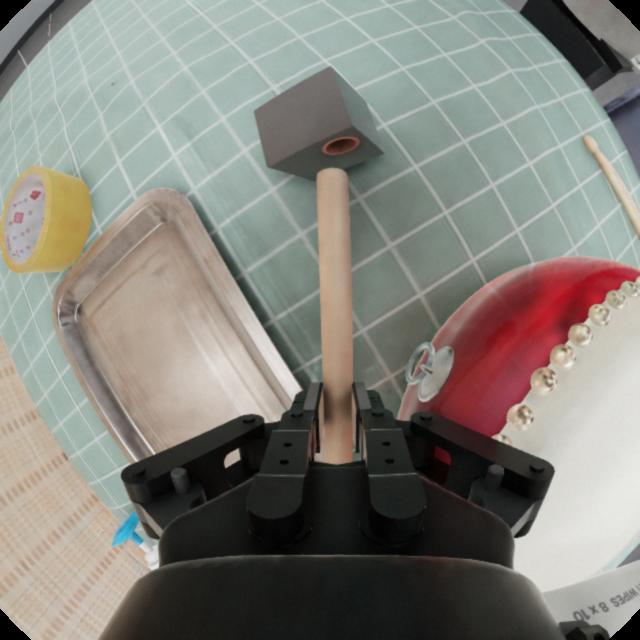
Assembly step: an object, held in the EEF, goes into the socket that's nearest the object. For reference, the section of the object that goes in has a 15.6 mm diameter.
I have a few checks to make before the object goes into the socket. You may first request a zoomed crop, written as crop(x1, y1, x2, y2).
crop(240, 120, 410, 290)
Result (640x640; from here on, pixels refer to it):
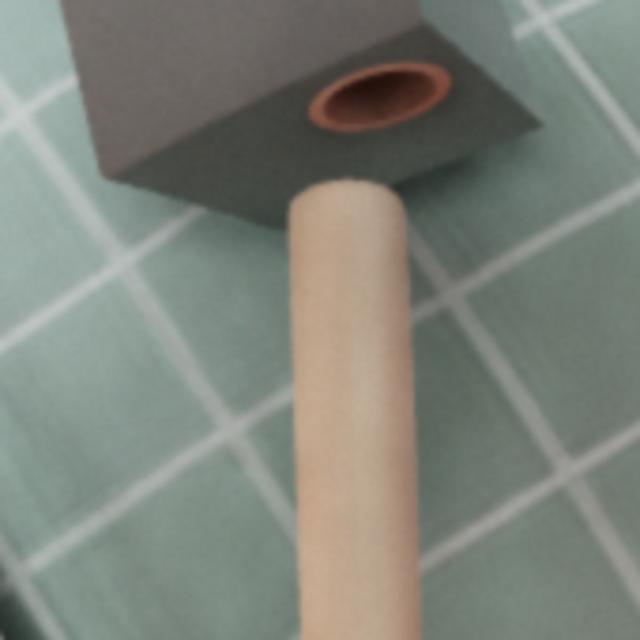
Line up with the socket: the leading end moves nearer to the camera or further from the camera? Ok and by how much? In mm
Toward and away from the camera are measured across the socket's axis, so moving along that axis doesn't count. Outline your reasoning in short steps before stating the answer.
Leading end at (345, 193), socket at (380, 98)
Gap along the axis ≈ 15.6 mm
Pushed straight in, it lands at (317, 96)
Its miss has a component of 18.1 px nearer to the camera
Scale that way ≈ 2.91 px/mm
Offset = 18.1 / 2.91 = 6.2 mm
Answer: 6.2 mm further
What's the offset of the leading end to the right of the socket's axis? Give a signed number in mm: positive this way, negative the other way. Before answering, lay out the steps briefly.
Leading end at (345, 193), socket at (380, 98)
Gap along the axis ≈ 15.6 mm
Pushed straight in, it lands at (317, 96)
Its miss has a component of 59.7 px to the left
Scale that way ≈ 7.13 px/mm
Offset = 59.7 / 7.13 = 8.4 mm
Answer: -8.4
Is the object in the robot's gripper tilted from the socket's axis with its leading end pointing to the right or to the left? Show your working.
Leading end at (345, 193)
50 mm back along its center line: (359, 557)
If it were straight, that would be at (440, 546)
The difference has a component of 81.2 px to the left
At about 7.67 px/mm, that's 81.2 / 7.67 = 10.6 mm
Its rear end leans asin(10.6 / 50) = 12° that way, so its leading end points to the right
Answer: Right
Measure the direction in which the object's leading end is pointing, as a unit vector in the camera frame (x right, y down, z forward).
[-0.03, -0.99, -0.13]
